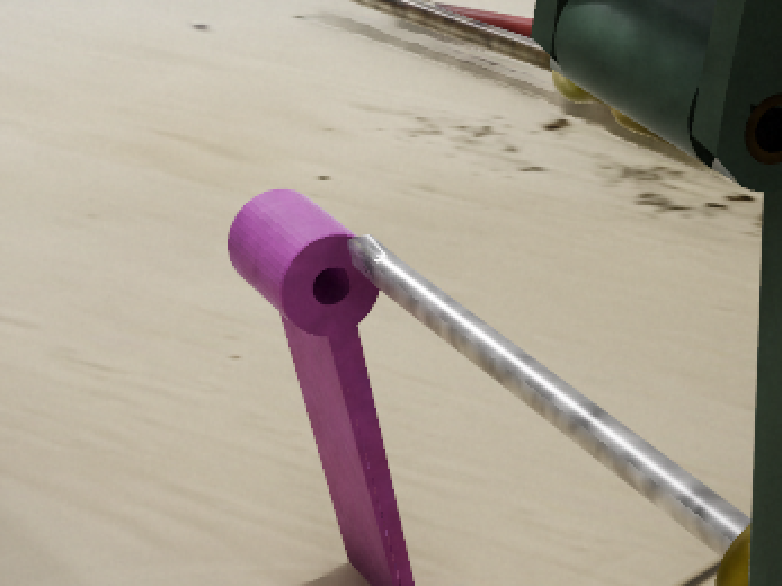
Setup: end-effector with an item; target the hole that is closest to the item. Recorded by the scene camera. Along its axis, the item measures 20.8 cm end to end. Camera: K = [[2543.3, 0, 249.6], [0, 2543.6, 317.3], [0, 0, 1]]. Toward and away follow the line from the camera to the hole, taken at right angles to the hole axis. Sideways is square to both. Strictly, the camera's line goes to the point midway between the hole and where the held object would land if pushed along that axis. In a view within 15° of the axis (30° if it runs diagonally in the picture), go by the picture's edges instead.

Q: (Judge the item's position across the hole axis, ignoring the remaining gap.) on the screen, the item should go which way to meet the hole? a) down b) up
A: a

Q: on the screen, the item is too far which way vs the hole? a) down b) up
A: b

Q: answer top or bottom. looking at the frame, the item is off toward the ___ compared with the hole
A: top
